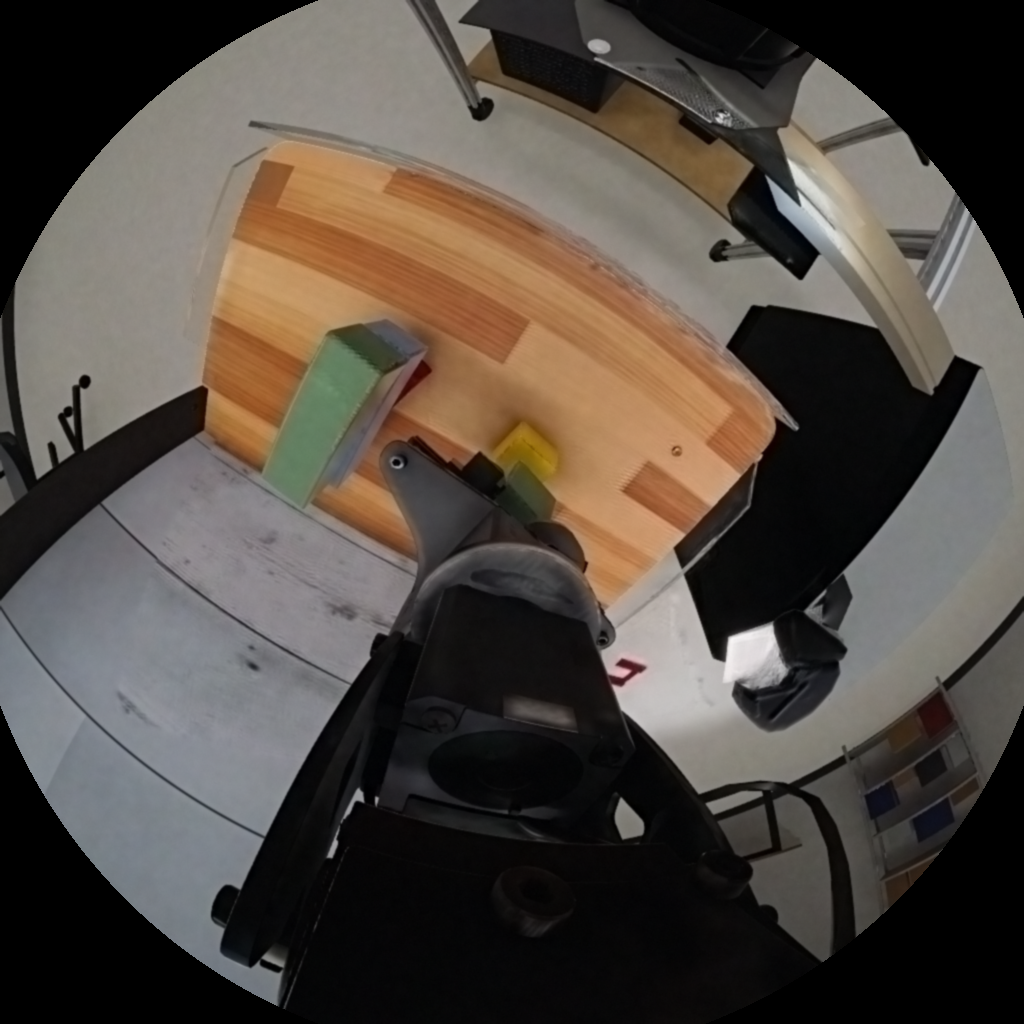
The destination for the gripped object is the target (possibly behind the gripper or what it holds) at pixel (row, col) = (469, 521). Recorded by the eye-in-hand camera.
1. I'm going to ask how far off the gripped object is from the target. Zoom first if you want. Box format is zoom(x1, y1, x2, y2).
zoom(460, 380, 610, 530)
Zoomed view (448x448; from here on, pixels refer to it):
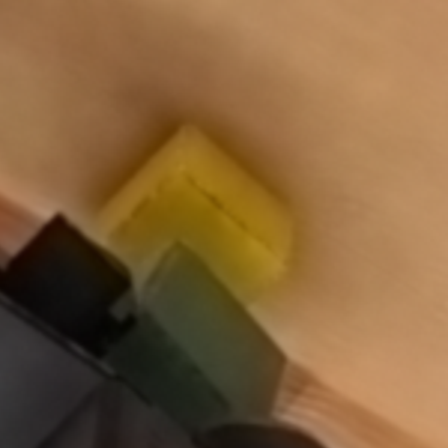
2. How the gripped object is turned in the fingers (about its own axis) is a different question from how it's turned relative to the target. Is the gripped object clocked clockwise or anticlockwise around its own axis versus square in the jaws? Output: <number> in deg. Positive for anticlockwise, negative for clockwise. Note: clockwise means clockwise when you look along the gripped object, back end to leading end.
-5
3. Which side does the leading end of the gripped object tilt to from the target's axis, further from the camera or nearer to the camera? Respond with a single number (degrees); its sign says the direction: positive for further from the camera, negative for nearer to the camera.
2
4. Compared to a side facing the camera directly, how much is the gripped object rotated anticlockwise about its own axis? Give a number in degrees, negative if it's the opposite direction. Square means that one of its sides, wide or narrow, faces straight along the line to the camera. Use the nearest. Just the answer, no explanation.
-24
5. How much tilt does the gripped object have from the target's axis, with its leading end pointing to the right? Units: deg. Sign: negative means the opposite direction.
9
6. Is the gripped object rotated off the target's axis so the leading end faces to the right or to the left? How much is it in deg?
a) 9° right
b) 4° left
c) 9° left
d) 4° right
a
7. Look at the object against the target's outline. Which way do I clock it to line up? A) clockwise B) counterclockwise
B
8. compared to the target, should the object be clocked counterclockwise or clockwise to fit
counterclockwise
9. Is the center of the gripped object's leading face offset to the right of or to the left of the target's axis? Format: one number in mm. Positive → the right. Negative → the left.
0.3
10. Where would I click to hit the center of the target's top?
(184, 267)
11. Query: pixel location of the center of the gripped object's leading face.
(173, 343)
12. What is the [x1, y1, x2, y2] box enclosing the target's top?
[75, 164, 294, 361]
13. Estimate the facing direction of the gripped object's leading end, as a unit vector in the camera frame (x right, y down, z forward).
[0.24, -0.49, 0.84]
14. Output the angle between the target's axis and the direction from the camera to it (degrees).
27°
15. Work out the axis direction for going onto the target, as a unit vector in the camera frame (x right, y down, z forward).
[0.10, -0.54, 0.84]
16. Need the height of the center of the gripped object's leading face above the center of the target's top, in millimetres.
29.4 mm
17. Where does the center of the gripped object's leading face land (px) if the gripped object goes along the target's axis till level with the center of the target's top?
(186, 266)
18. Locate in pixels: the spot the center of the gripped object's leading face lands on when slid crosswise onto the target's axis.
(171, 344)
